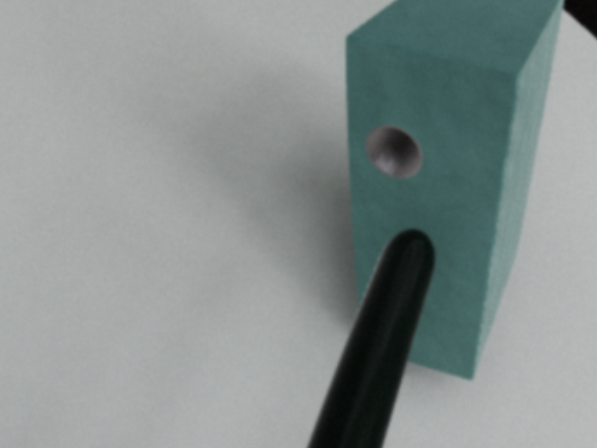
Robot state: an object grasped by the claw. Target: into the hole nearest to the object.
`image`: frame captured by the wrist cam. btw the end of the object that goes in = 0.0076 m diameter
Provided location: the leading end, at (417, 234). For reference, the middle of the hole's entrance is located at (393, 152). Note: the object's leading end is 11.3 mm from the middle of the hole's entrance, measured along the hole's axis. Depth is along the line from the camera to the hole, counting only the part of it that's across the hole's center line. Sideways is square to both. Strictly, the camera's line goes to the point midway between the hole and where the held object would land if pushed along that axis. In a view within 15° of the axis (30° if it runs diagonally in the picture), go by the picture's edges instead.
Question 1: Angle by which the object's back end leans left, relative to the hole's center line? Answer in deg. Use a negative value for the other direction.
-7
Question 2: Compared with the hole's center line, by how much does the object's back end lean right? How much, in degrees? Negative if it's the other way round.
+7
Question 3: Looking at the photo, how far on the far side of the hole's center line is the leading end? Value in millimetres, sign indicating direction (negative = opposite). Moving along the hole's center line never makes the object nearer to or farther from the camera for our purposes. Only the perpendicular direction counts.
+0.8
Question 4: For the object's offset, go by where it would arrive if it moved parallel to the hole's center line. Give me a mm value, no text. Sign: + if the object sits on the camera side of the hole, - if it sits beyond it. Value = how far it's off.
-0.8
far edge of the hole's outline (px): (382, 170)
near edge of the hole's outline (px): (405, 133)
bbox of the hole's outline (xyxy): [367, 127, 420, 175]
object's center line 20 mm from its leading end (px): (378, 347)
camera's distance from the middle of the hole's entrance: 8.8 cm
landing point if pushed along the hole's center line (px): (442, 189)
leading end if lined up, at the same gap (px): (362, 194)
